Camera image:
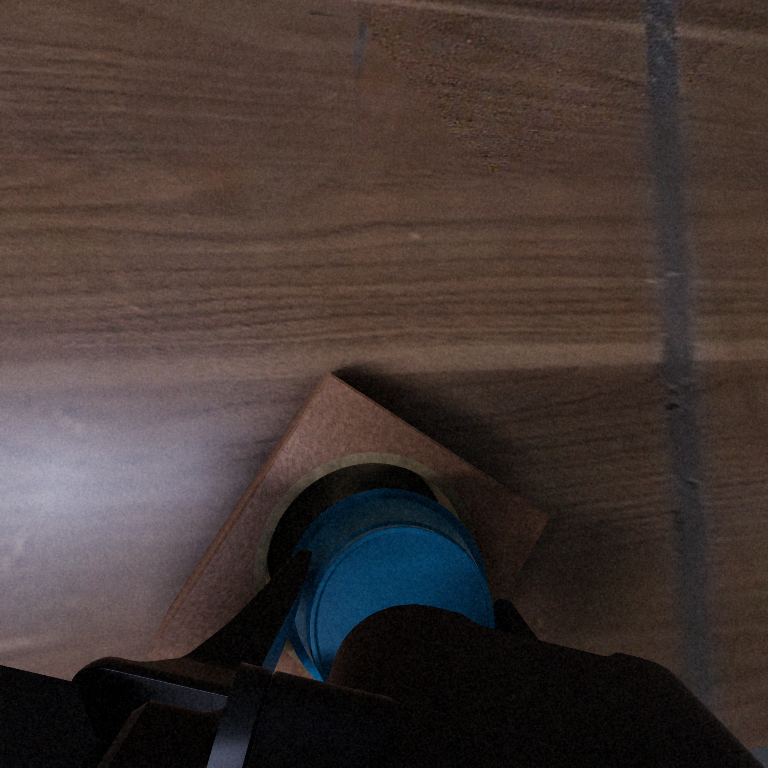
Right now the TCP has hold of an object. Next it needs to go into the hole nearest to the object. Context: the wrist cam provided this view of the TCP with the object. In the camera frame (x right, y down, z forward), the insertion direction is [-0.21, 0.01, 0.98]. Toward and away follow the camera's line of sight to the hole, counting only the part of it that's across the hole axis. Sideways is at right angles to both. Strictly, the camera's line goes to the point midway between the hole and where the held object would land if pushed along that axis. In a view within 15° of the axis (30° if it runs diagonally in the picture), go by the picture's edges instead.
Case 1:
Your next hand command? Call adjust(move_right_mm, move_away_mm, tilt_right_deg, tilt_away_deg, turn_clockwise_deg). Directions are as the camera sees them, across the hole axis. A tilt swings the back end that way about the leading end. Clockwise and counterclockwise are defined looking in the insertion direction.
adjust(-0.5, -8.9, 0, 11, 0)
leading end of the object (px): [387, 592]
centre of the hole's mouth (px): [370, 565]
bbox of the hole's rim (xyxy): [265, 463, 467, 669]
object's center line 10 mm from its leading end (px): [390, 598]
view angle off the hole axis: 21°
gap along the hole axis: 8.0 mm
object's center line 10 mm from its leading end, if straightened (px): [393, 603]
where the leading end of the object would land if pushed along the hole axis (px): [382, 584]
